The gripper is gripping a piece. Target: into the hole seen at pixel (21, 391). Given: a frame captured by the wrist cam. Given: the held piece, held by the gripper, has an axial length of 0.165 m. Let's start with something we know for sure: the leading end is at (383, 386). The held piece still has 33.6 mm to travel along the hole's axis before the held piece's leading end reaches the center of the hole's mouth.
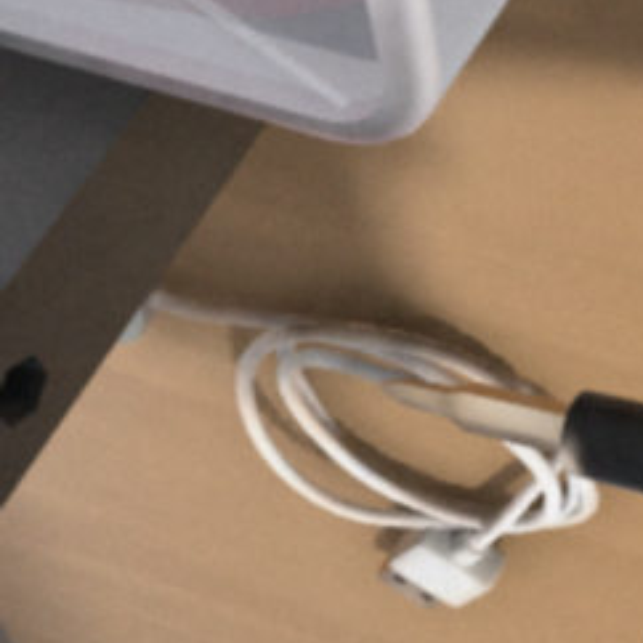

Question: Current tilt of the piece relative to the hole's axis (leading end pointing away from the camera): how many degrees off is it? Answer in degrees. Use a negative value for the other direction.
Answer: 5.3
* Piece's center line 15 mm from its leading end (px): (540, 423)
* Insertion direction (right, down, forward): [-0.93, -0.23, 0.28]
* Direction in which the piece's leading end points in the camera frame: [-0.92, -0.17, 0.36]
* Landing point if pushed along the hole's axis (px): (57, 291)
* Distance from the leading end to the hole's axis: 9.4 mm
